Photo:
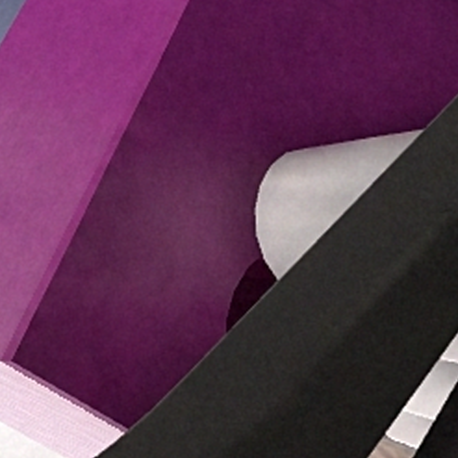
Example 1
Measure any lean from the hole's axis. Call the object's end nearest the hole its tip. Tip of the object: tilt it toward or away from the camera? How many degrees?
Away, 2.9°
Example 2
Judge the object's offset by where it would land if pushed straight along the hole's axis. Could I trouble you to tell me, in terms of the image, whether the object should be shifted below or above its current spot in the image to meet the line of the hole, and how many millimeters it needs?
Below, 8 mm
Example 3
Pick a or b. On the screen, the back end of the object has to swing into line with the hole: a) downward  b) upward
a
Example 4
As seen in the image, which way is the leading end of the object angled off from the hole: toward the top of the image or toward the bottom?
bottom
